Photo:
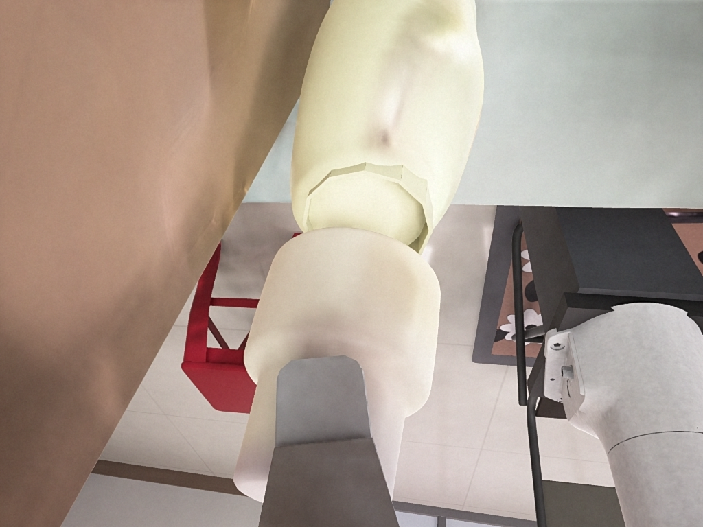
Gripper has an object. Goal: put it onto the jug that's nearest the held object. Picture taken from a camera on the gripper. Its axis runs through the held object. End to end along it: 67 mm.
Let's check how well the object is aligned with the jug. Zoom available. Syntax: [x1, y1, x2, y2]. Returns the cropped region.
[140, 90, 460, 410]
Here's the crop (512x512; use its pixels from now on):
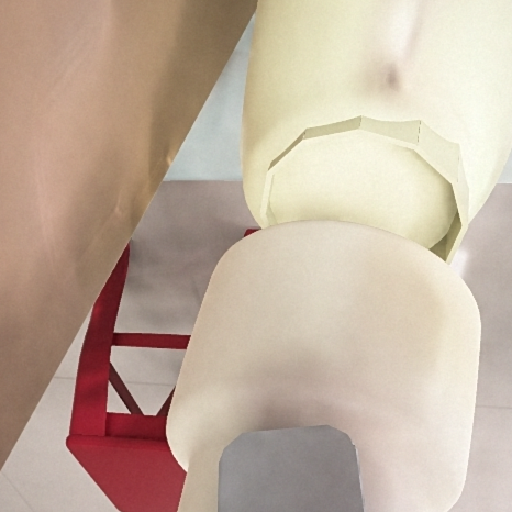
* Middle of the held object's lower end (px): (343, 313)
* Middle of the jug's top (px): (362, 220)
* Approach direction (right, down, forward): [0.15, -0.69, 0.70]
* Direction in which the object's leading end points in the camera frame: [0.17, -0.75, 0.64]
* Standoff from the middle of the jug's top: 31 mm
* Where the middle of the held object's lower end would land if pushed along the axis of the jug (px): (362, 220)
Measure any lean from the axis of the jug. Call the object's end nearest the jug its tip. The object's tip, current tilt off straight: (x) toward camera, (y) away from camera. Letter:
x
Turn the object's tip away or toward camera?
away
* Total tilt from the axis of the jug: 5°
